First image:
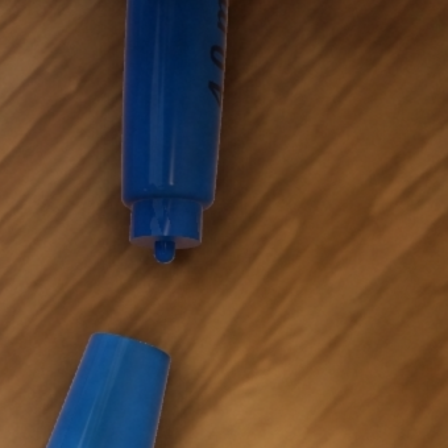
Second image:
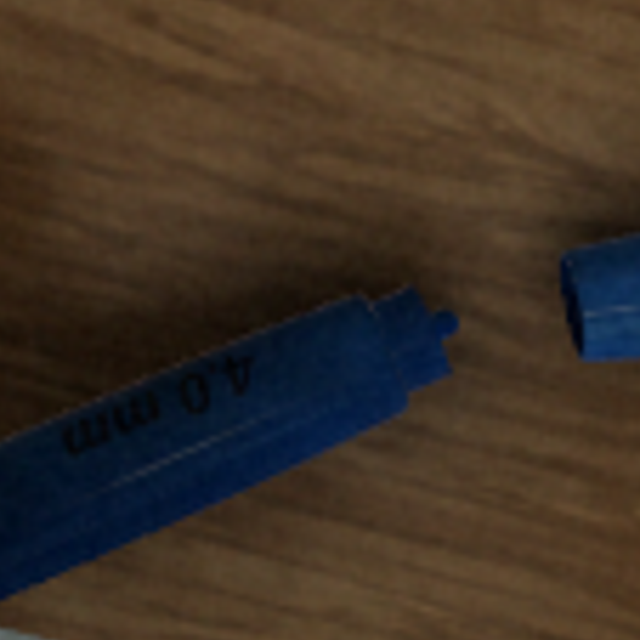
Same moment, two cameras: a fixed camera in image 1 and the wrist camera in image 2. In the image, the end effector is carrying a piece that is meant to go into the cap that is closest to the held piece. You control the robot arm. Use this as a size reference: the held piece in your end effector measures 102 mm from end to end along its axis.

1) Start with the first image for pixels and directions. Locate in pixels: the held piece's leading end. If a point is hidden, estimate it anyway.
(164, 263)
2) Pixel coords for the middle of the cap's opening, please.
(131, 346)
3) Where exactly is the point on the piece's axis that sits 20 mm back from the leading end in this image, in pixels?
(169, 152)
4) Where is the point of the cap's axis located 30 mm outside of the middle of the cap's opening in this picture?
(177, 189)
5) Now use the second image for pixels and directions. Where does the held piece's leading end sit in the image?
(457, 317)
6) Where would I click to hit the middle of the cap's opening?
(571, 305)
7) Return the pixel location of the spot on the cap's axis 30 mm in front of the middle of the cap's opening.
(349, 335)
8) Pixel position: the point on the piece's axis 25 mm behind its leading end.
(284, 393)
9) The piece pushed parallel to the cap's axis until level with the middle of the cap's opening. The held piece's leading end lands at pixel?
(573, 301)
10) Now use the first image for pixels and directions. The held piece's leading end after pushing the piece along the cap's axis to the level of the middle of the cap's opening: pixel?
(139, 346)
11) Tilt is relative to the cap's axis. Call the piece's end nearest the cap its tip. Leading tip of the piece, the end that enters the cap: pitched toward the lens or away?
Away
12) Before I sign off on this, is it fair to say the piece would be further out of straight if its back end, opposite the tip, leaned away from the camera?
No
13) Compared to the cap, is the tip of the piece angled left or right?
Right.
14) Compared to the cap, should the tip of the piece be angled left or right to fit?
Left.
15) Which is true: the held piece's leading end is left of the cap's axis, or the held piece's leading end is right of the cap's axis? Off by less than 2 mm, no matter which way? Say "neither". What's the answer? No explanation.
neither
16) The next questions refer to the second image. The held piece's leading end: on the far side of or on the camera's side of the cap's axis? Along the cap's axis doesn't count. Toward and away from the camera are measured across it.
camera's side
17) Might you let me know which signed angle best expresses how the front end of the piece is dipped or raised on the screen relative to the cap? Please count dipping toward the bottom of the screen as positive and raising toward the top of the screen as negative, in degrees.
-15°
